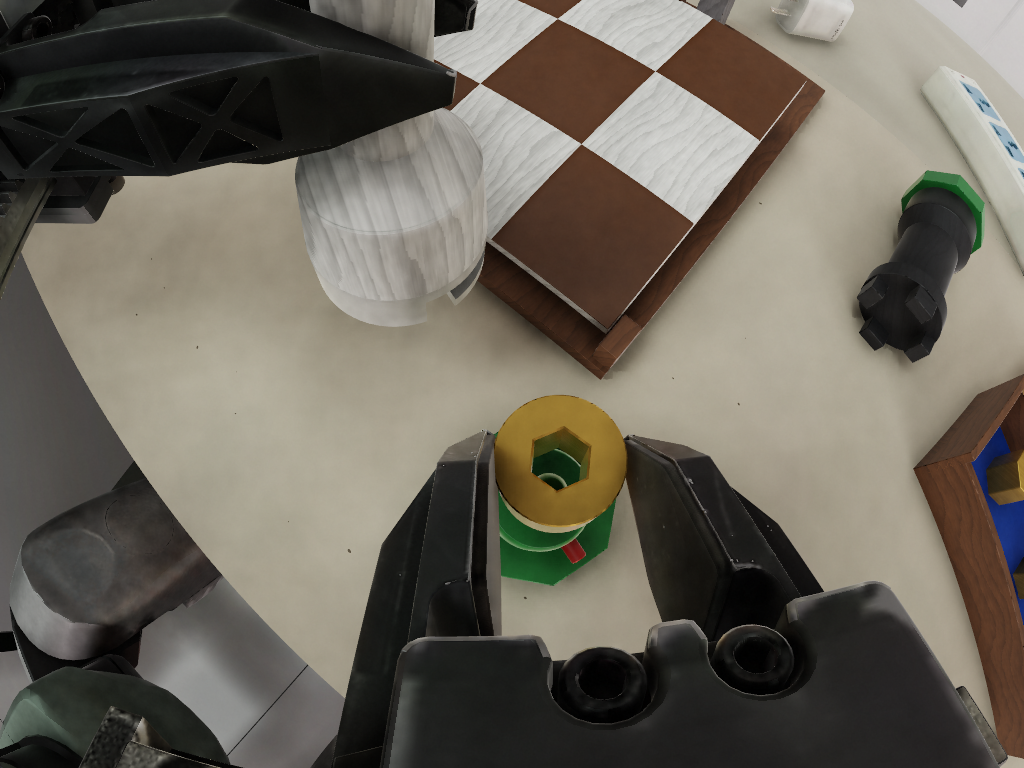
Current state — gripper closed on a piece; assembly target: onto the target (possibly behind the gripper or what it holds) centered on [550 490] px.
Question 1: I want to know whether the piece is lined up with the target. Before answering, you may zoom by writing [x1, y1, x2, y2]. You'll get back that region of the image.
[410, 360, 600, 550]
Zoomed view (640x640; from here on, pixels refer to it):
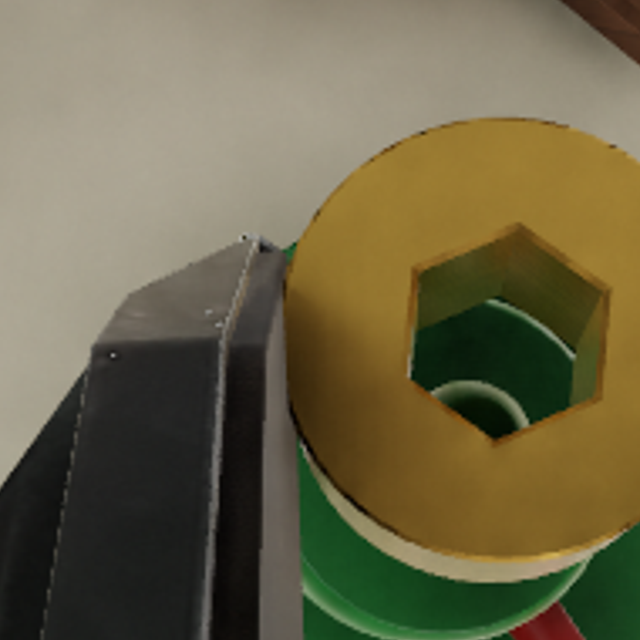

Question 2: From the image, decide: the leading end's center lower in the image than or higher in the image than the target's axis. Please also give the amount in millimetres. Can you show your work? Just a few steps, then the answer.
Leading end at (490, 386), target at (474, 440)
Gap along the axis ≈ 2.4 mm
Pushed straight on, it lands at (485, 391)
Its miss has a component of 49.6 px up in the image
Scale that way ≈ 14.75 px/mm
Offset = 49.6 / 14.75 = 3.4 mm
Final answer: 3.4 mm higher

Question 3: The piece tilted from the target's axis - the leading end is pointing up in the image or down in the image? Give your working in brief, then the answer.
Leading end at (490, 386)
10 mm back along its center line: (499, 357)
If it were straight, that would be at (515, 363)
The difference has a component of 7.0 px up in the image
At about 16.37 px/mm, that's 7.0 / 16.37 = 0.4 mm
Its back end leans asin(0.4 / 10) = 2° that way, so its leading end points down in the image
Final answer: Down
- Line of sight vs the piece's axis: 11 deg
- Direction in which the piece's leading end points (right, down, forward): [0.03, 0.35, 0.94]
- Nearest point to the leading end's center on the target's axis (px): (479, 437)
